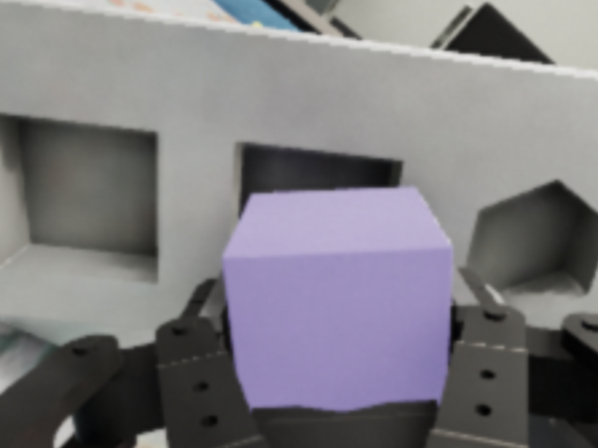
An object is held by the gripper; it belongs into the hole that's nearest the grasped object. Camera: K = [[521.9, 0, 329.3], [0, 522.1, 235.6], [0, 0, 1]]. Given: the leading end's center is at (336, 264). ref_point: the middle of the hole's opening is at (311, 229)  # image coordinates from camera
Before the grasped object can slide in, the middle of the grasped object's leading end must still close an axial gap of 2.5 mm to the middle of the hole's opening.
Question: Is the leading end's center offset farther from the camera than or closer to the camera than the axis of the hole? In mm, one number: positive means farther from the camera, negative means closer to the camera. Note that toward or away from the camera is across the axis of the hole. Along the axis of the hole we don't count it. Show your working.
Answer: Leading end at (336, 264), hole at (311, 229)
Gap along the axis ≈ 2.5 mm
Pushed straight in, it lands at (336, 261)
Its miss has a component of 32.6 px farther from the camera
Scale that way ≈ 2.84 px/mm
Offset = 32.6 / 2.84 = 11.5 mm
Answer: 11.5
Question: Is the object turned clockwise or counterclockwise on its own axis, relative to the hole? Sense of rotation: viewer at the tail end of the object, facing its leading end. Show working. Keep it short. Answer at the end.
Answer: Across its leading end, its midline runs from (258, 268) to (414, 261)
Matched to the hole, that would run from (258, 256) to (413, 273)
So it's rolled about 9° counterclockwise
Answer: Counterclockwise
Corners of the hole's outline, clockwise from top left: (234, 140), (404, 160), (377, 306), (226, 290)
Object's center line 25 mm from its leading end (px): (338, 301)
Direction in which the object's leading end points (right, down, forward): [-0.01, -0.35, 0.94]
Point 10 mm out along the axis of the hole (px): (310, 241)
